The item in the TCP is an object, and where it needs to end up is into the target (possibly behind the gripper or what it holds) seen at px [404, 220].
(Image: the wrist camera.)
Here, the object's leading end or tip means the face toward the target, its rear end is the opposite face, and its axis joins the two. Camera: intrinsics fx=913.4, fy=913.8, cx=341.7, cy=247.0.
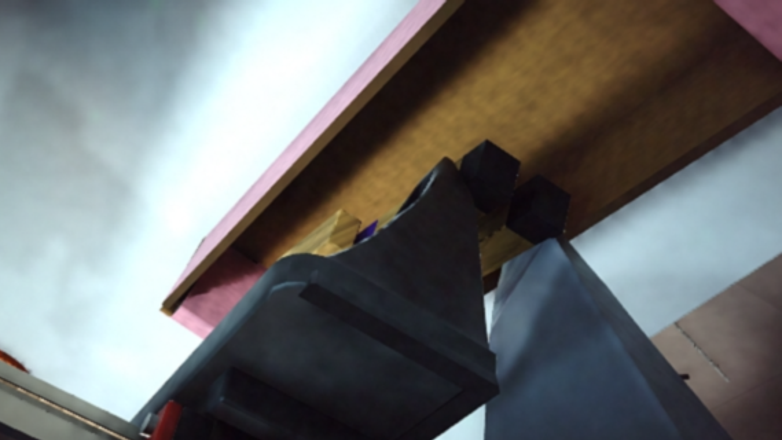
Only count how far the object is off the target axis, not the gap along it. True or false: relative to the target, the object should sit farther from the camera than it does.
False
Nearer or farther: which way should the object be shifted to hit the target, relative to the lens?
Nearer
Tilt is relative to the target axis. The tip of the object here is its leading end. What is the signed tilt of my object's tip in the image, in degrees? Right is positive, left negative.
-3°
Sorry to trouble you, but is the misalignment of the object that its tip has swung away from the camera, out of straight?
No
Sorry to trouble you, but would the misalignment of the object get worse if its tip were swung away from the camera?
No
